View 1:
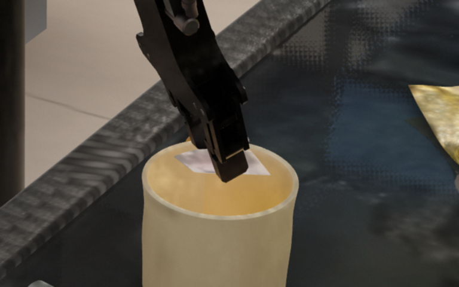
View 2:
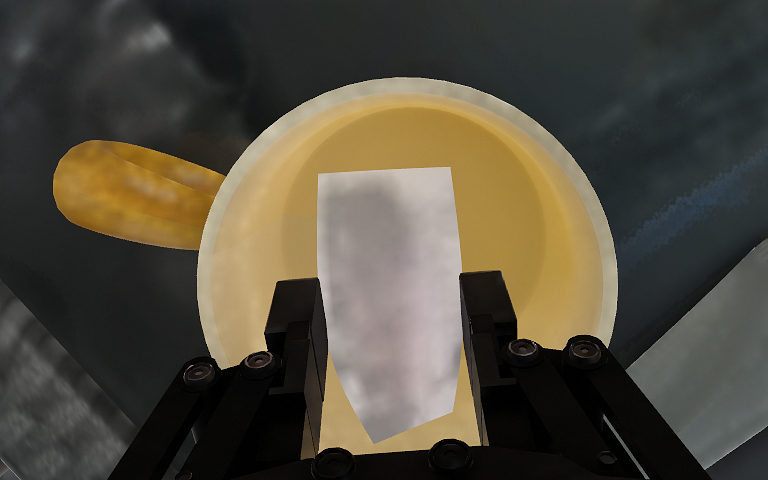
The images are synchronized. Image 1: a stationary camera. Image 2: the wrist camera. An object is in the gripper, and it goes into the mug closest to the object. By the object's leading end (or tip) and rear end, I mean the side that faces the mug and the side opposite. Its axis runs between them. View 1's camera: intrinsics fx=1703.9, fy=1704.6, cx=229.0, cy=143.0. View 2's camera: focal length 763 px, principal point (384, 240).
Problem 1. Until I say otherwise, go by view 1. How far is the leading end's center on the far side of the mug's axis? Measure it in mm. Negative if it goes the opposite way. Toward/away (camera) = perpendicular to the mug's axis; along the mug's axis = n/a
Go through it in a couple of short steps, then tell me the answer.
View 1: leading end at (213, 164), mug at (220, 176)
View 2: leading end at (391, 322), mug at (403, 293)
Let g be the gap along the axis, d the offset away from view 1's camera, and s the offset to the right in view 1
s ≈ -5.0 mm
In view 1 it looks 7.1 mm out along the axis: 0.86 g + 0.5 d = 7.1
In view 2 it looks -1.5 mm across the axis (right is positive): -0.97 d + 0.26 s = -1.5
Solving: g = 8.1 mm, d = 0.2 mm
=> 0.2
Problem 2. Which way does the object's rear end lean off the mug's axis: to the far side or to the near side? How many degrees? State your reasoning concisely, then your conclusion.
If it were straight, the object would be seen about 60° from end-on
It's seen about 65° from end-on
Its rear end leans 65 - 60 = 5° to the far side, so its leading end points to the near side
=> 5 deg to the far side
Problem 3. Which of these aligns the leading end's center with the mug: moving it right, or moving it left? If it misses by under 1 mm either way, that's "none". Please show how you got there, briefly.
Leading end at (213, 164), mug at (220, 176)
Gap along the axis ≈ 8.1 mm
Pushed straight in, it lands at (212, 176)
Its miss has a component of 8.4 px left
Scale that way ≈ 1.7 px/mm
Offset = 8.4 / 1.7 = 4.9 mm
=> Right
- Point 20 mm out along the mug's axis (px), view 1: (222, 147)
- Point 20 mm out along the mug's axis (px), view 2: (399, 317)
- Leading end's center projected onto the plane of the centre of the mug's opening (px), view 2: (393, 312)
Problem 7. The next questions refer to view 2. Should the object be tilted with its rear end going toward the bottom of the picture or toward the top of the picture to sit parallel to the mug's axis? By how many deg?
15 deg down
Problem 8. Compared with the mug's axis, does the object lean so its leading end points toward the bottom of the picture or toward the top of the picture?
Down
